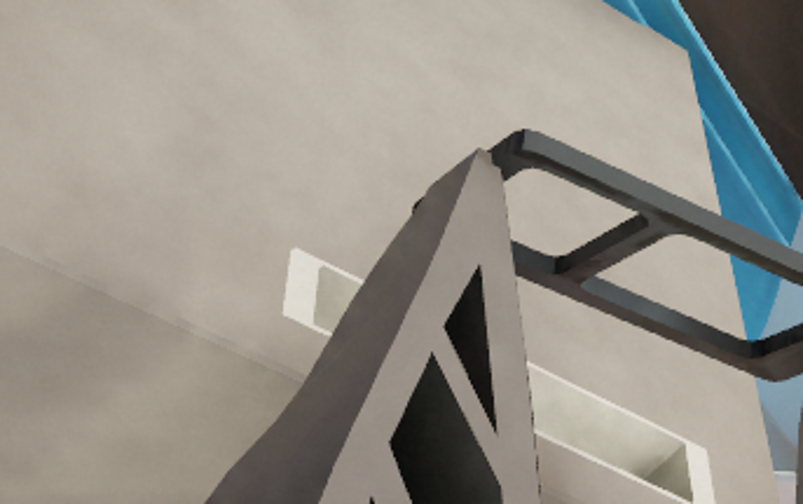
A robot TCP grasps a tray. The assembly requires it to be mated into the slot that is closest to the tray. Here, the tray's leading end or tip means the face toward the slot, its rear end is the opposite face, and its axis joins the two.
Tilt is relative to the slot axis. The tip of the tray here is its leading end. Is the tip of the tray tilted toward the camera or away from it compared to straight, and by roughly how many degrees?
Away from the camera, 20°

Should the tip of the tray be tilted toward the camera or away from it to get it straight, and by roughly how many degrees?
Toward the camera, 20°

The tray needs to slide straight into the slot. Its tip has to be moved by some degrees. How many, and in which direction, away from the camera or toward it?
20 degrees, toward the camera.

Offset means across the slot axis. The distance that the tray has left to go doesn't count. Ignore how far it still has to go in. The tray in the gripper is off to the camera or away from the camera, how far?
To the camera, 12.3 mm.

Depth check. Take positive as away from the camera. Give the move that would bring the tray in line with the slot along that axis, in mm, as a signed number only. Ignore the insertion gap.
+12.3

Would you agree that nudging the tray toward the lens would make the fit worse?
Yes

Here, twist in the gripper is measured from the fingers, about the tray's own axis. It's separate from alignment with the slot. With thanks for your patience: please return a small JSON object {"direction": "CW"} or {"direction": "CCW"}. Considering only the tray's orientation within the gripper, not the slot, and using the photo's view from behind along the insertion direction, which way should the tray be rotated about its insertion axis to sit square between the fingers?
{"direction": "CCW"}

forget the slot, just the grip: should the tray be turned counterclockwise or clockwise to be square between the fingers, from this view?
counterclockwise

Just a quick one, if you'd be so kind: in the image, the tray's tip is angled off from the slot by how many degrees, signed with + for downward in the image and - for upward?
-12°

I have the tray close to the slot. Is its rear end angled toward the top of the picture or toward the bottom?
Bottom

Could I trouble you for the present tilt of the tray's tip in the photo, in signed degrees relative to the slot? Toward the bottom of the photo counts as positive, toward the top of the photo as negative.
-12°

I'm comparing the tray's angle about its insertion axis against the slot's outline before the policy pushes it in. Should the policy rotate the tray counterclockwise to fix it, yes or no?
No.

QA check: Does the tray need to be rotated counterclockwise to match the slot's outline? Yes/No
No

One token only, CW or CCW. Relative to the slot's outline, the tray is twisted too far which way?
CCW
